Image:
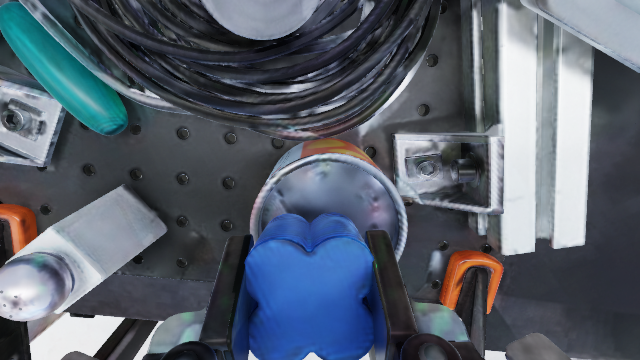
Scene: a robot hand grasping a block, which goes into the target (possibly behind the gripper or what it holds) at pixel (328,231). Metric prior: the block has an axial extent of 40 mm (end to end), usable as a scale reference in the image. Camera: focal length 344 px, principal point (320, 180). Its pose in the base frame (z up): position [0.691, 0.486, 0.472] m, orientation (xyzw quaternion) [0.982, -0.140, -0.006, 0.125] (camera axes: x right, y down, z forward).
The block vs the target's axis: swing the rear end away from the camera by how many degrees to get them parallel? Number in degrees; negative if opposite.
10
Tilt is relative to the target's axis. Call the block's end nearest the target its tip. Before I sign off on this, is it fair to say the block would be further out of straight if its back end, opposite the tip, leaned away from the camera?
No
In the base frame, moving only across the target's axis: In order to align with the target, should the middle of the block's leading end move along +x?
Yes
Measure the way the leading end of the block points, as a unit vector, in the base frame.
[-0.05, -0.17, -0.98]
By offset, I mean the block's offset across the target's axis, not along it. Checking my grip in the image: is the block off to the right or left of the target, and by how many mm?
Left, 7.7 mm
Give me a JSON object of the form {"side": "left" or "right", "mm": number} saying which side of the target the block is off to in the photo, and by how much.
{"side": "left", "mm": 7.7}
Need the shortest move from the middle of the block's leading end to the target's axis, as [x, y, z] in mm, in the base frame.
[9.3, 5.9, 0.0]
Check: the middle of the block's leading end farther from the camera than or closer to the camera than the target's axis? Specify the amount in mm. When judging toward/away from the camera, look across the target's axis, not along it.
7.9 mm farther
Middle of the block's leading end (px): (311, 259)
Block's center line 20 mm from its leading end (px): (310, 277)
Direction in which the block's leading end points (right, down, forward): [-0.02, -0.07, 1.00]
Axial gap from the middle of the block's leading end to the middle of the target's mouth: 7.9 mm
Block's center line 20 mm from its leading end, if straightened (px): (310, 287)
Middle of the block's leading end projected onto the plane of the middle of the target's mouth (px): (311, 250)
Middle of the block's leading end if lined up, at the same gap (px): (329, 239)
